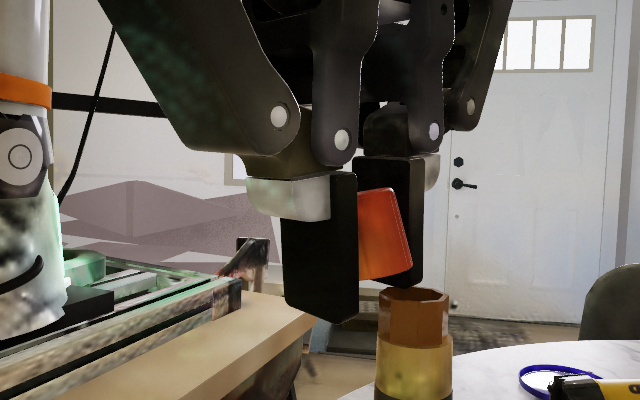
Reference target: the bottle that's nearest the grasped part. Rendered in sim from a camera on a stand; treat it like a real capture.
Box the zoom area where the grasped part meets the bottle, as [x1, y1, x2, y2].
[200, 130, 460, 390]
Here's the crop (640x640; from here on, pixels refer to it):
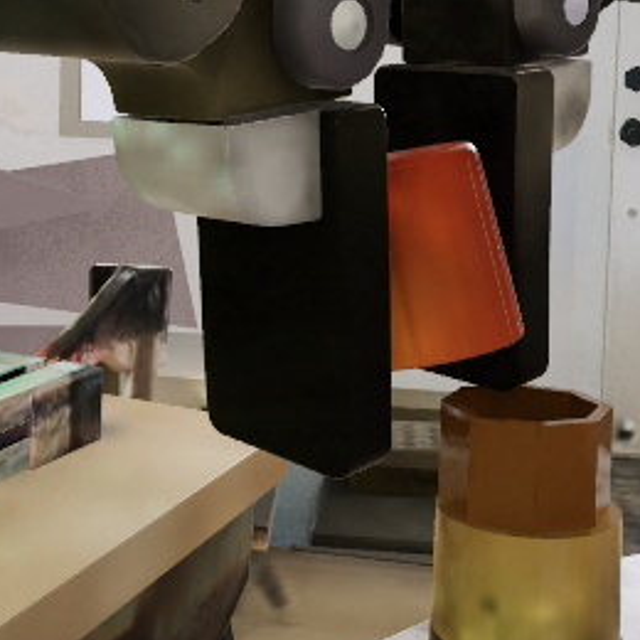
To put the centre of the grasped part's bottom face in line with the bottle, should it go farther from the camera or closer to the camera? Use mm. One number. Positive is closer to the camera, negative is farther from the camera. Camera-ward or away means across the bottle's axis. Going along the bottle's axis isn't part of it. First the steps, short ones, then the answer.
Bottom at (417, 348), bottle at (525, 402)
Gap along the axis ≈ 6.4 mm
Pushed straight on, it lands at (415, 406)
Its miss has a component of 10.0 px closer to the camera
Scale that way ≈ 2.26 px/mm
Offset = 10.0 / 2.26 = 4.4 mm
Answer: -4.4
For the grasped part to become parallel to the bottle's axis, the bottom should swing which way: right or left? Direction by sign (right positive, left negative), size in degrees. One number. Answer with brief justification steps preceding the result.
Bottom at (417, 348)
10 mm back along its center line: (402, 258)
If it were straight, that would be at (420, 257)
The difference has a component of 18.0 px left
At about 9.22 px/mm, that's 18.0 / 9.22 = 2.0 mm
Its top leans asin(2.0 / 10) = 12° that way, so its bottom points right
Answer: -12
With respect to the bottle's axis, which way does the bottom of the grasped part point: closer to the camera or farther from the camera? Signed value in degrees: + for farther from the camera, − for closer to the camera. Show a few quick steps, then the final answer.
Bottom at (417, 348)
10 mm back along its center line: (402, 258)
If it were straight, that would be at (420, 257)
The difference has a component of 0.2 px farther from the camera
At about 1.31 px/mm, that's 0.2 / 1.31 = 0.2 mm
Its top leans asin(0.2 / 10) = 1° that way, so its bottom points closer to the camera
Answer: -1
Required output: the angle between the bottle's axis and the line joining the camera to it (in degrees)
76
